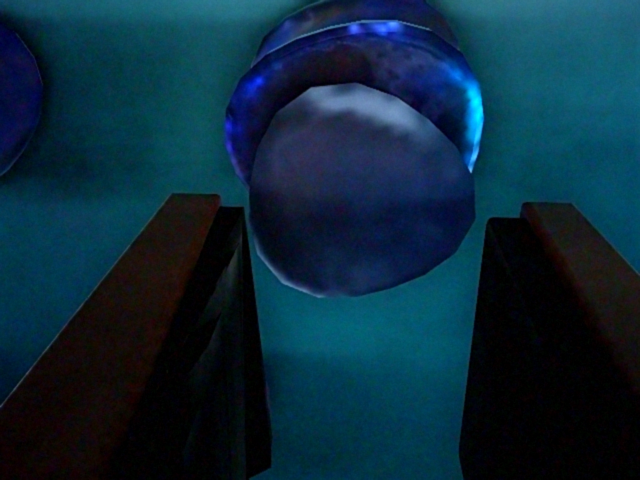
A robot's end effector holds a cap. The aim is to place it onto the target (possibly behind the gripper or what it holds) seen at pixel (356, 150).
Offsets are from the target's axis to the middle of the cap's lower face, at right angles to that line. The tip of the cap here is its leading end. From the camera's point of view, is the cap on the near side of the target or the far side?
The far side.
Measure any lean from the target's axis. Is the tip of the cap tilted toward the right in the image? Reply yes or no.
no
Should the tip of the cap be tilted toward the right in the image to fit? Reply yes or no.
yes
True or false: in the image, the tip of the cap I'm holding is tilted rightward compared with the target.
False
